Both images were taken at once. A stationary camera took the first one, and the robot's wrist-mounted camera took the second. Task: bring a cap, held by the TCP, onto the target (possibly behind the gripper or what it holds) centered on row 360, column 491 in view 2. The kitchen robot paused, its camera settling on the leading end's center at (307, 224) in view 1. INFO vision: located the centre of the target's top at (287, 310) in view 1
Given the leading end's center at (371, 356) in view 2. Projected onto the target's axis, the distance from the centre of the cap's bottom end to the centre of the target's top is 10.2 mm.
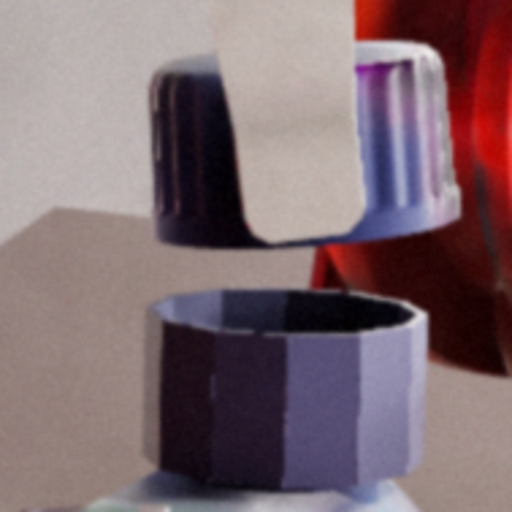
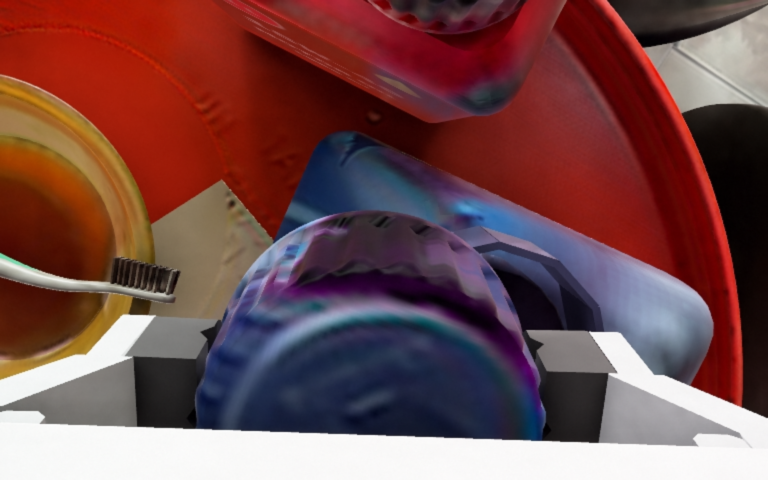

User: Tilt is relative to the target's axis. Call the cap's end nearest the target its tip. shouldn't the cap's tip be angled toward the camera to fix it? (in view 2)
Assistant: no

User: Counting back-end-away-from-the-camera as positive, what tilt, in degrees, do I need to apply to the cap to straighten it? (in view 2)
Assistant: -5 degrees

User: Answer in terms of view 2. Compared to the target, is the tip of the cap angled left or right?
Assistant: Right.

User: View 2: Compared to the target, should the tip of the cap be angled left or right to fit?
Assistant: Left.
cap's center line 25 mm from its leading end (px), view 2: (370, 432)
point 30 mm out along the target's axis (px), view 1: (292, 113)

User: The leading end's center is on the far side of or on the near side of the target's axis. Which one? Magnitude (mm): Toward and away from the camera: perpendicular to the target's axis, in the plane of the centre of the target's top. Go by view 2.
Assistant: near side, 10 mm

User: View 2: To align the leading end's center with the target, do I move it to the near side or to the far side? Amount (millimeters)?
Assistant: far side, 10 mm
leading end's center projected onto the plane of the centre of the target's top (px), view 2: (370, 339)
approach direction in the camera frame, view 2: [-0.02, -0.14, 0.99]
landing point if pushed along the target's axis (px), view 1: (305, 287)
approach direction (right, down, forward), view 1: [-0.04, 0.99, 0.16]
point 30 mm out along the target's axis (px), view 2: (528, 427)
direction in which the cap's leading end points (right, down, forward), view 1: [0.06, 0.98, 0.16]
